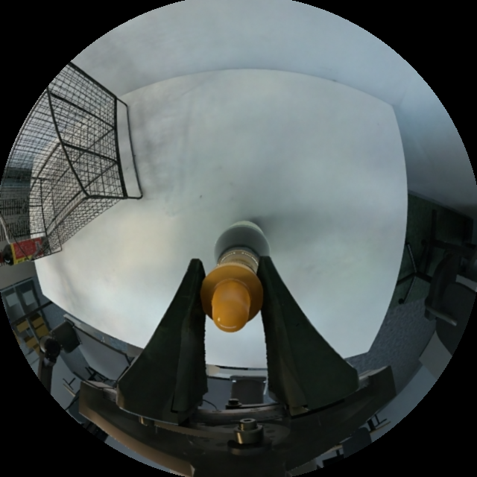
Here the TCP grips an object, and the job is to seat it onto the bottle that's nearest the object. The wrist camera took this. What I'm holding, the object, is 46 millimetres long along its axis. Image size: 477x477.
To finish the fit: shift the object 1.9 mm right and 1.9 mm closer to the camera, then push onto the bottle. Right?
Not yet. Tilt the object's tail end 2.4° left and 14.2° farther from the camera, pivoting on its leading end. Then make that move, and guide it straight on.
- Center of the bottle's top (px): (236, 282)
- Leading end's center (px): (232, 288)
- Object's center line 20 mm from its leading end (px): (231, 298)
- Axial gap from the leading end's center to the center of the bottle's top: 5.0 mm
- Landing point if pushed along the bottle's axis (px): (232, 284)
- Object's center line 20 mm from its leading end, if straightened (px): (227, 307)
